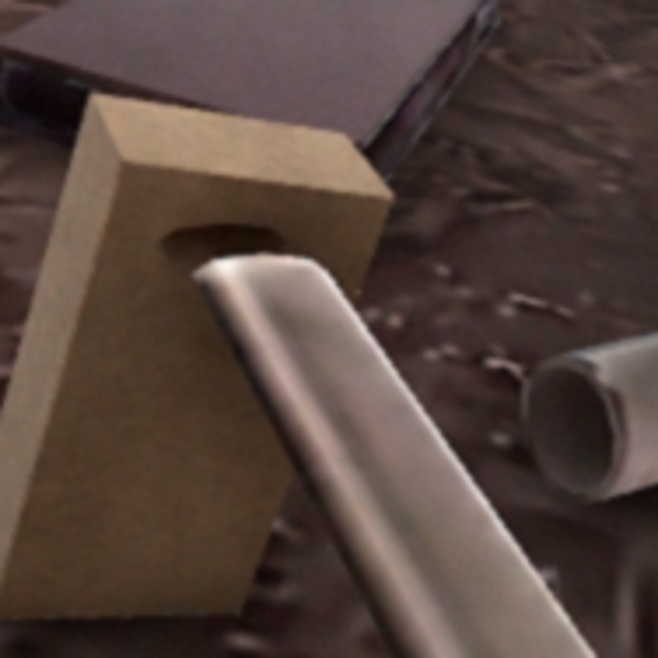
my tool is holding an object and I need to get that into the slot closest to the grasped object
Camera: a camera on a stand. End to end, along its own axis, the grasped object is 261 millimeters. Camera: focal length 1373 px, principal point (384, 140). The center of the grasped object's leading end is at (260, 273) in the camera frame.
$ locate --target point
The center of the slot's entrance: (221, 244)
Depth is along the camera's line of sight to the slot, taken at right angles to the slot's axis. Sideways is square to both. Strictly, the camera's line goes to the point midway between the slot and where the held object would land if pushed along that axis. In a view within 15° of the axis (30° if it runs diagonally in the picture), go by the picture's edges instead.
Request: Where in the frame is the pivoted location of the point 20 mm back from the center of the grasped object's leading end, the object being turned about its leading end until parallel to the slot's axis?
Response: (330, 393)
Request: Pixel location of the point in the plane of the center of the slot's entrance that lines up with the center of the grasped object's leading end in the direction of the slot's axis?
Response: (227, 216)
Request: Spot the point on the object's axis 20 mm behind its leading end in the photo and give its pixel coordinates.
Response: (330, 386)
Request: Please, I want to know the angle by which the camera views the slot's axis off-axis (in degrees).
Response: 35
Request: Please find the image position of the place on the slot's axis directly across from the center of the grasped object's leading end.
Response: (254, 302)
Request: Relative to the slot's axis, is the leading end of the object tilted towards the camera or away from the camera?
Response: Away
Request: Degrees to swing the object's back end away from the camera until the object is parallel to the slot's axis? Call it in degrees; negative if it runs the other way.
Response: 2
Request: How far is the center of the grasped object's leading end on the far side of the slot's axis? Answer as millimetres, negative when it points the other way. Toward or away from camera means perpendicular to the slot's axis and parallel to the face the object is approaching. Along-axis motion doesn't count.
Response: -2.7
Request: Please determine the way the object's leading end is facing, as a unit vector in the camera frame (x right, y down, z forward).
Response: [-0.37, -0.40, 0.84]
